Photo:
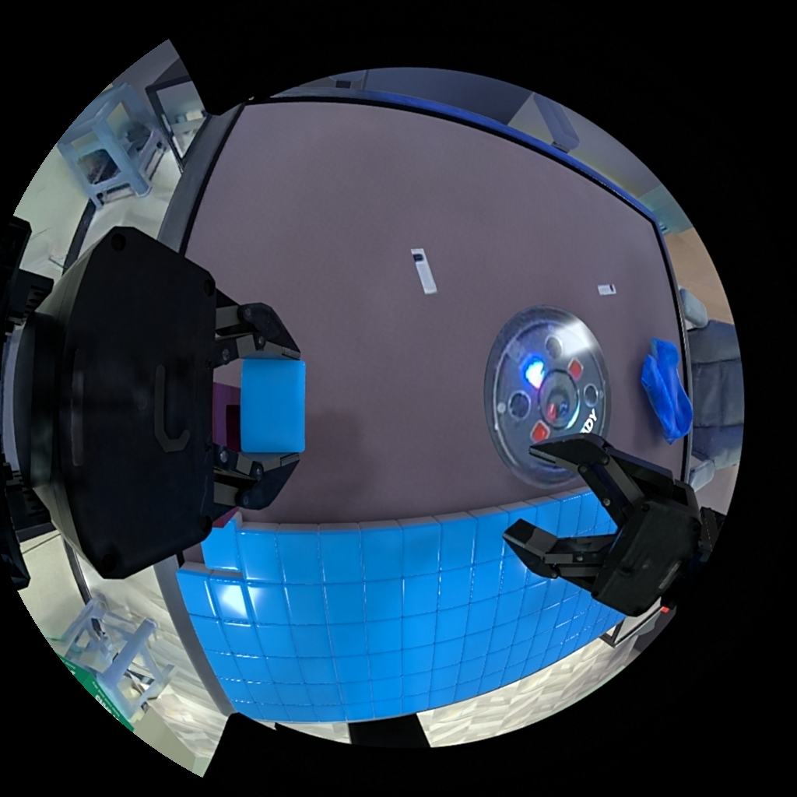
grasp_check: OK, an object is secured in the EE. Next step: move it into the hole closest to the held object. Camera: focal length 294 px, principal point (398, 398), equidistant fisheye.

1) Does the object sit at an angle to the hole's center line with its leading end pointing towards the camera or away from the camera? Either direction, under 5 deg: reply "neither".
towards

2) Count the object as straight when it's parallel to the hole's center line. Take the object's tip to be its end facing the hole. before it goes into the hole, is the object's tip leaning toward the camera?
yes

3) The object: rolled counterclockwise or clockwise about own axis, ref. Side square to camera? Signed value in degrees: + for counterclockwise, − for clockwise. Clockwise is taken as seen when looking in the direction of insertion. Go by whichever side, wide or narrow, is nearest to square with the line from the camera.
0
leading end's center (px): (244, 405)
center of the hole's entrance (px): (234, 449)
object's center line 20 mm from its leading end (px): (276, 406)
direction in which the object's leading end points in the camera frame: [-0.94, -0.02, -0.35]
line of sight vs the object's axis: 80 deg
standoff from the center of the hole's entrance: 7.0 mm
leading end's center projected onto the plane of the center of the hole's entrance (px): (233, 405)
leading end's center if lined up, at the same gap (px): (245, 449)
